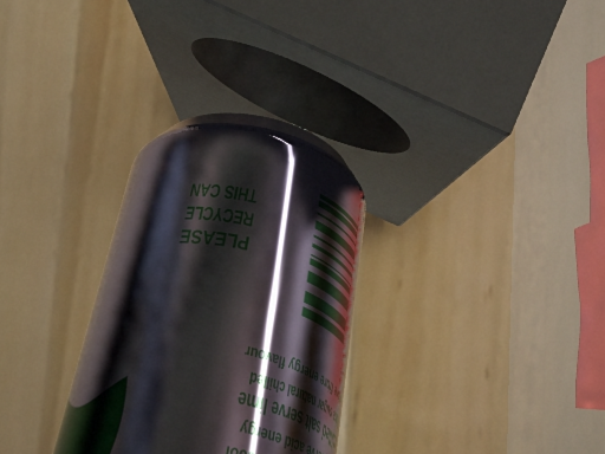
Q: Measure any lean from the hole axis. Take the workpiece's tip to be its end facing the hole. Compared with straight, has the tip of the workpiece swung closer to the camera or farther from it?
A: farther

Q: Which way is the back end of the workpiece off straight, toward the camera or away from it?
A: Toward the camera, by 22°.

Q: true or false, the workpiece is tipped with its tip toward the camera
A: false

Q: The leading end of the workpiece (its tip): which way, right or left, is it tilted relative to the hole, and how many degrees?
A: Left, 12°

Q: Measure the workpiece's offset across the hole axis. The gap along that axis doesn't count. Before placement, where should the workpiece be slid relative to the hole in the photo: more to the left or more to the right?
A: It should be slid more to the right.

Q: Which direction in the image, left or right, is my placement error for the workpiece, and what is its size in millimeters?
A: Left, 2.8 mm
